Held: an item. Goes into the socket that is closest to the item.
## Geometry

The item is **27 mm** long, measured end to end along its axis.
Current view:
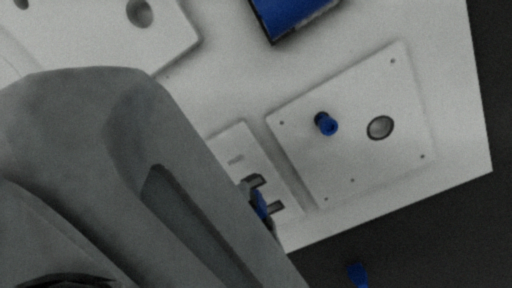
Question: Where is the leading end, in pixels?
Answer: (250, 196)
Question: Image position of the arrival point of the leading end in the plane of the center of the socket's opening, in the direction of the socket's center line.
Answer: (251, 178)
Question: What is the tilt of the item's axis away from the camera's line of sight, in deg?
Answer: 32°
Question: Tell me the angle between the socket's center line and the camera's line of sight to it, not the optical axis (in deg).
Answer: 35°
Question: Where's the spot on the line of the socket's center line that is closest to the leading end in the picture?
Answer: (251, 200)
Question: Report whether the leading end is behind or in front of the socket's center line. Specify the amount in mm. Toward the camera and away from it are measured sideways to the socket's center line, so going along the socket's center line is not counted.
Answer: In front, 4.3 mm
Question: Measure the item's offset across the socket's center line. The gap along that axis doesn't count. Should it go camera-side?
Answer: No.
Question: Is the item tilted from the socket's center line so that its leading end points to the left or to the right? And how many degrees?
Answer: Right, 1°
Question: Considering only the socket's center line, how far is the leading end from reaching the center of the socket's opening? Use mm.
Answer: 25.1 mm
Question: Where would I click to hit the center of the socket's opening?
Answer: (251, 182)
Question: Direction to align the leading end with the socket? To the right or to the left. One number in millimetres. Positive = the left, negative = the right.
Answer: -0.5
